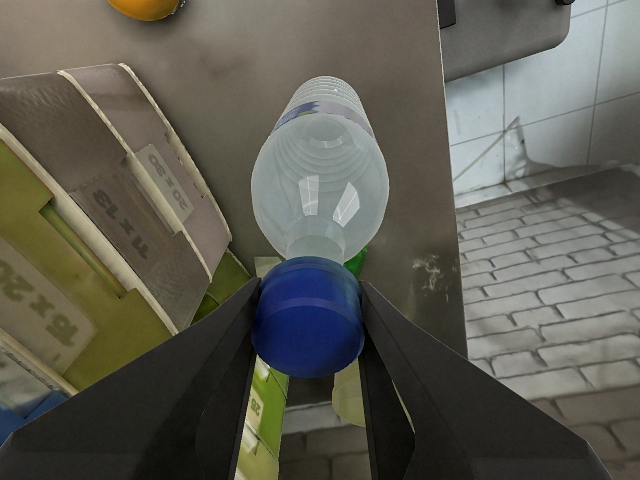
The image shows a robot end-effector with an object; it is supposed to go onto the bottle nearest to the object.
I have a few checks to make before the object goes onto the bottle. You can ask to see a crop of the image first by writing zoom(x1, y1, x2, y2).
zoom(220, 170, 430, 380)
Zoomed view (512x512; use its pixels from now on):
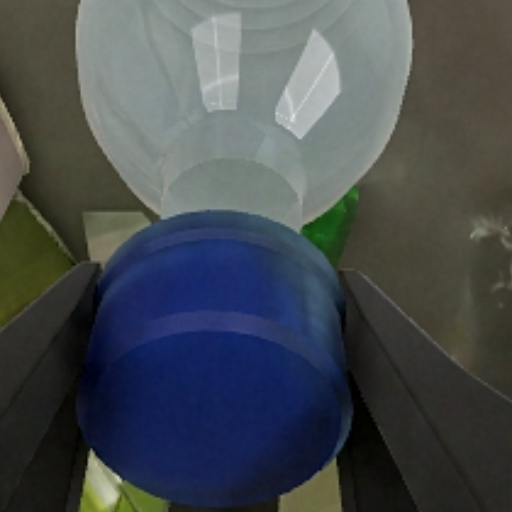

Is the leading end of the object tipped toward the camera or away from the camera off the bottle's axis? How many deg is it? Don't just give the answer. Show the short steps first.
If it were straight, the object would be seen about 43° from end-on
It's seen about 41° from end-on
Its rear end leans 43 - 41 = 2° toward the camera, so its leading end points away from the camera
So: away, 2°

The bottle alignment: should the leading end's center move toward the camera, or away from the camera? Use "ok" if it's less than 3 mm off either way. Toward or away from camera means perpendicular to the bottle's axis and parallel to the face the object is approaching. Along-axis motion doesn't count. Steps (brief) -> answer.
Leading end at (219, 314), bottle at (231, 218)
Gap along the axis ≈ 33.2 mm
Pushed straight on, it lands at (229, 184)
Its miss has a component of 34.6 px toward the camera
Scale that way ≈ 4.57 px/mm
Offset = 34.6 / 4.57 = 7.6 mm
So: away

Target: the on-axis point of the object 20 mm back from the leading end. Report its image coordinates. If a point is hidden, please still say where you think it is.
(213, 426)

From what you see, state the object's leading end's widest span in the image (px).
250 px

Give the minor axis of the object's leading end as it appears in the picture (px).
191 px

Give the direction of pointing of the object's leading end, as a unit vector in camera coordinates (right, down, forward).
[0.01, -0.51, 0.86]

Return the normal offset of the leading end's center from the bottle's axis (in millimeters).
7.6 mm
